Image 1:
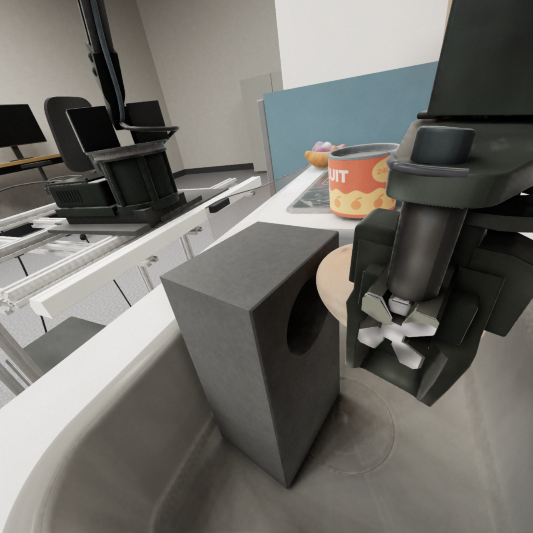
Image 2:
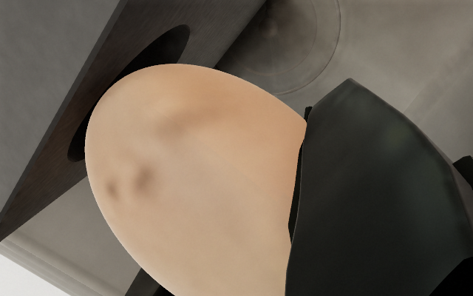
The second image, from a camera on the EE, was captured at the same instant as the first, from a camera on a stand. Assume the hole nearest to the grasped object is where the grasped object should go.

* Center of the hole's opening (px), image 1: [311, 314]
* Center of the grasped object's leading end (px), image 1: [321, 268]
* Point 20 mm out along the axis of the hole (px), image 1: [357, 329]
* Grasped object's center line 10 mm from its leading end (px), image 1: [343, 276]
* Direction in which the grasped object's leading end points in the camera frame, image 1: [-0.75, -0.33, 0.57]
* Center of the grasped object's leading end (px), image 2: [106, 92]
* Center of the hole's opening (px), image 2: [132, 96]
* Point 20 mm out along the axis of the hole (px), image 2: [204, 157]
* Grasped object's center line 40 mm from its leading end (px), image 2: [284, 244]
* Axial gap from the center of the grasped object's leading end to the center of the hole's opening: 1.1 mm
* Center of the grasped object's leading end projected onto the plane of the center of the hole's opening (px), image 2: [101, 87]
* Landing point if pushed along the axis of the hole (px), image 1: [318, 267]

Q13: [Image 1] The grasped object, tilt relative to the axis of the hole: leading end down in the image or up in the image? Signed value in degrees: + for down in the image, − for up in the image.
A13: -8.0

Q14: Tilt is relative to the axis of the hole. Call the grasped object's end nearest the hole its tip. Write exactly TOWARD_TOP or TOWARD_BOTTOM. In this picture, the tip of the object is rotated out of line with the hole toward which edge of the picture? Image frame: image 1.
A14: TOWARD_TOP

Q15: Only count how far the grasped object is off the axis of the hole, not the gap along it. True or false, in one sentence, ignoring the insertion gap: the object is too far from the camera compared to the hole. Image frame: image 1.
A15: False, it is not too far from the camera.

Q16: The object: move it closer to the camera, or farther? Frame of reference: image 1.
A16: Farther

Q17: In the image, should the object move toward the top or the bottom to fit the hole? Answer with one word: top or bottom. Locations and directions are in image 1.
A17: bottom

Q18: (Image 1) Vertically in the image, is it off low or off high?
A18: High
